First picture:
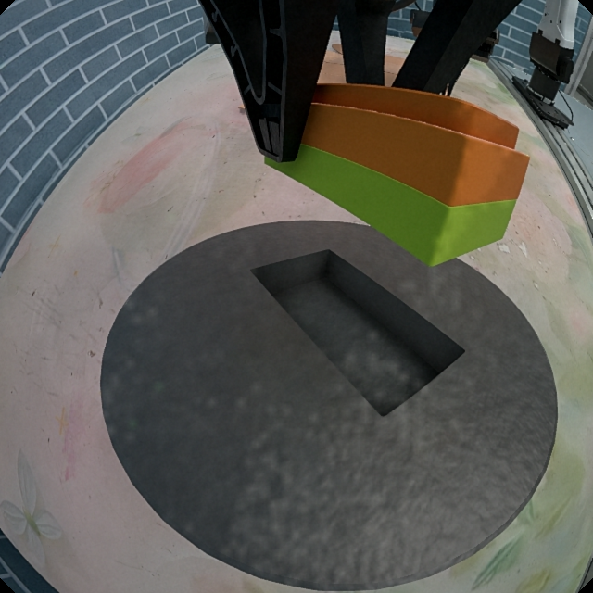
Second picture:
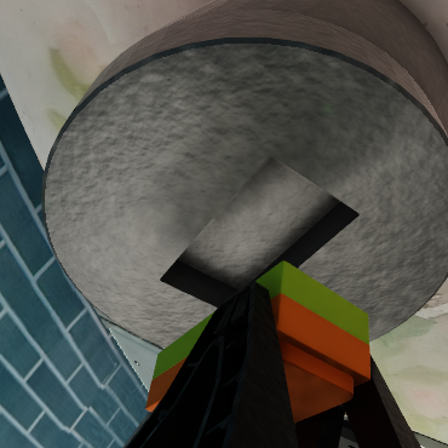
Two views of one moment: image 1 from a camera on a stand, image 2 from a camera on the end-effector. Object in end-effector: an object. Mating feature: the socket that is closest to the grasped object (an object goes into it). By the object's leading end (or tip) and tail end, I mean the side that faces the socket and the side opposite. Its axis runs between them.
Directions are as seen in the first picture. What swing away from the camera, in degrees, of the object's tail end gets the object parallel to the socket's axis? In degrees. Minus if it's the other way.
4

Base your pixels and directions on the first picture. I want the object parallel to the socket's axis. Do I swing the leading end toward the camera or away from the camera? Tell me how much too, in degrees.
Toward, 4°

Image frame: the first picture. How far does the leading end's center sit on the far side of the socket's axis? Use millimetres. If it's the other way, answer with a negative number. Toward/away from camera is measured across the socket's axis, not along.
2

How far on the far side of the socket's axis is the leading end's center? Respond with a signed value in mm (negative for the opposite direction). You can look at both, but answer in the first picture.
2

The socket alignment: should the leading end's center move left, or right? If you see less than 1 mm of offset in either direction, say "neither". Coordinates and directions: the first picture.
neither

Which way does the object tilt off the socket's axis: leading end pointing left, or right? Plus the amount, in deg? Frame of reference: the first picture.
Left, 1°

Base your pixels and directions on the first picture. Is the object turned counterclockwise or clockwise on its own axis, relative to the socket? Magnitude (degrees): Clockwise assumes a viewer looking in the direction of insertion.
Clockwise, 2°

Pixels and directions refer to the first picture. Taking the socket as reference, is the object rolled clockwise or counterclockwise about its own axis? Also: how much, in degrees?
Clockwise, 2°
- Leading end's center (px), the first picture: (369, 188)
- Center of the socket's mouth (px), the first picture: (348, 306)
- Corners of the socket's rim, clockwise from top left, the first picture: (249, 269), (328, 249), (466, 351), (382, 417)
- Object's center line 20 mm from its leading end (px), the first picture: (380, 110)
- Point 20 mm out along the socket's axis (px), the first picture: (359, 248)
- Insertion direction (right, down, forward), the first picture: [-0.04, 0.80, 0.59]
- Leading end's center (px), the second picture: (253, 337)
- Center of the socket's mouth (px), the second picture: (251, 249)
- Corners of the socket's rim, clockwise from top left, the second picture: (270, 155), (360, 214), (238, 317), (158, 280)
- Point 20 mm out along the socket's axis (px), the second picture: (249, 294)
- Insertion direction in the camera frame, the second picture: [0.00, -0.75, 0.66]
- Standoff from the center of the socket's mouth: 36 mm
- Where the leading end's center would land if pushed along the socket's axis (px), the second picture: (257, 249)
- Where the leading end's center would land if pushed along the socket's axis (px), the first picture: (350, 303)
